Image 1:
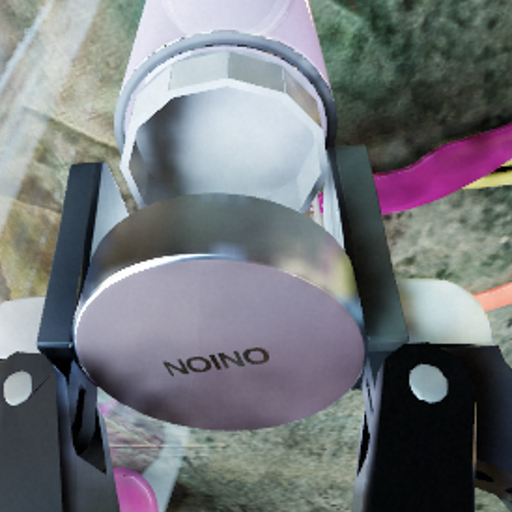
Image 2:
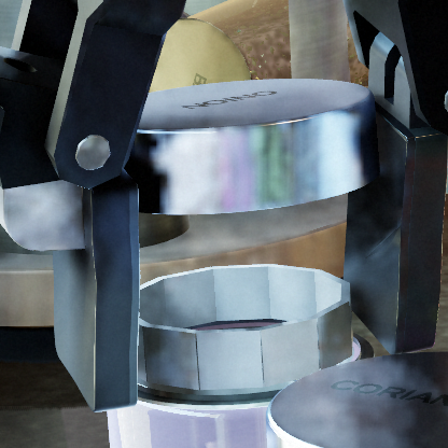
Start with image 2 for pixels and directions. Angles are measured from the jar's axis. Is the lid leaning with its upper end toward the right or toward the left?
Its upper end is leaning toward the left.
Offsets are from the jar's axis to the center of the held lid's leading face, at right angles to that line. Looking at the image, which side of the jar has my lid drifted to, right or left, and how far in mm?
Right, 1.6 mm
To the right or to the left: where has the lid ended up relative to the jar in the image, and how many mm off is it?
To the right, 1.6 mm
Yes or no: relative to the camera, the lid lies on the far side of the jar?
No
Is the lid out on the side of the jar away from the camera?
No
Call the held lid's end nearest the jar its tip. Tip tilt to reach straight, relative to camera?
3° away from the camera.
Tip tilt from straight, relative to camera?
3° toward the camera.
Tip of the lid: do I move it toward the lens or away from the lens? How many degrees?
Away from the lens, 3°
